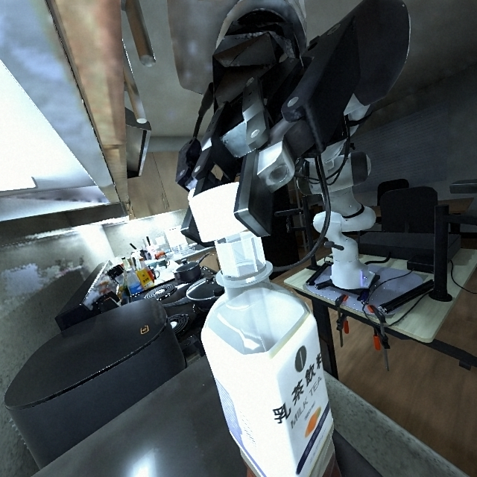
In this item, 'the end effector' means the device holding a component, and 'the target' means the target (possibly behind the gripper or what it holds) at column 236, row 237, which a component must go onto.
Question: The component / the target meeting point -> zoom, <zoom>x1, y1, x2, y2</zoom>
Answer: <zoom>190, 180, 300, 290</zoom>
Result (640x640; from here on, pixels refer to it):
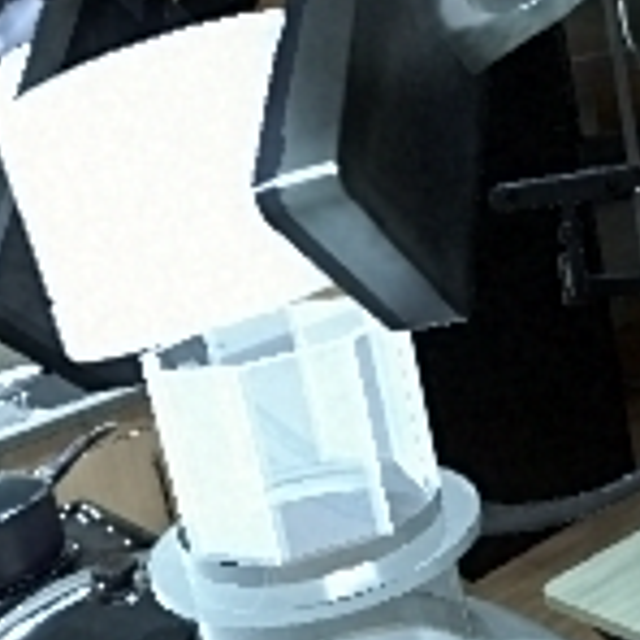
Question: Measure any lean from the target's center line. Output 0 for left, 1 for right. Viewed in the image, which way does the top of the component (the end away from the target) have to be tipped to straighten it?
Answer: 1
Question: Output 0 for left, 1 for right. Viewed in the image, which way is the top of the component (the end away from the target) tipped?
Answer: 0
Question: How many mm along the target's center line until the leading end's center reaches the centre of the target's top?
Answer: 4 mm
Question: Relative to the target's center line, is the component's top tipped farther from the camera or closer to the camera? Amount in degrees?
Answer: 3 degrees farther
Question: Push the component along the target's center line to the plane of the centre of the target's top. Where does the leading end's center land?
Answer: [250, 345]
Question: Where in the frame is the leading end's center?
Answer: [239, 300]
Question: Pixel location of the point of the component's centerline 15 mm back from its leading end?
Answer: [186, 139]
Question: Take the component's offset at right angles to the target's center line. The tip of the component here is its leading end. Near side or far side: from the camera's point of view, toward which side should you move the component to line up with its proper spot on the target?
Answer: Far side
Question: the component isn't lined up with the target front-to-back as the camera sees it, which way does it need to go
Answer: back, away from the camera
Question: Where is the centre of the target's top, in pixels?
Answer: [267, 331]
